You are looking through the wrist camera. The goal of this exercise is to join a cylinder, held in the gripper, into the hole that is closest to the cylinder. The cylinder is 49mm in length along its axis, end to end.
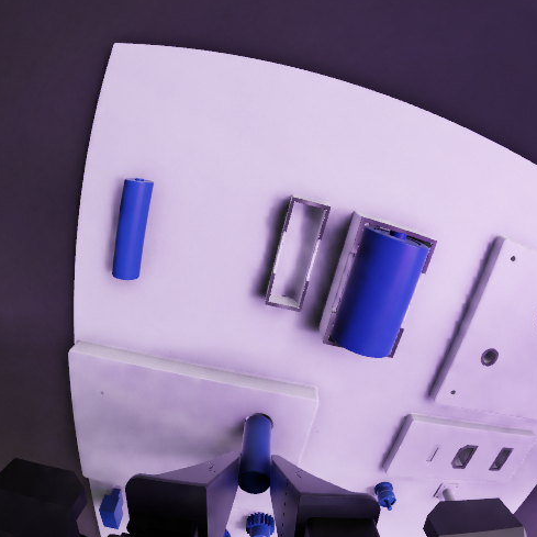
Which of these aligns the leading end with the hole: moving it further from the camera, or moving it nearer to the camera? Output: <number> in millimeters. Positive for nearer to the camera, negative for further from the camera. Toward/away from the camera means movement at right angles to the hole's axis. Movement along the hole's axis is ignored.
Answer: -0.6

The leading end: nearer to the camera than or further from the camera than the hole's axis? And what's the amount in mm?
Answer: nearer, 0.6 mm

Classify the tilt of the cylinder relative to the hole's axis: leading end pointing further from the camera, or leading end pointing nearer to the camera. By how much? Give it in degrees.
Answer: further, 4°

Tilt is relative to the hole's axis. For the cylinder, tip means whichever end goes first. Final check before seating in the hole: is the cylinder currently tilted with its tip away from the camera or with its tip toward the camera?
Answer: It is tilted with its tip 4° away from the camera.
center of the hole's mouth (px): [258, 424]
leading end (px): [258, 425]
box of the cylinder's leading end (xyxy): [244, 414, 271, 436]
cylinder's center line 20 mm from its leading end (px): [256, 446]
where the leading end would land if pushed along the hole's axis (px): [258, 423]
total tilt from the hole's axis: 4°
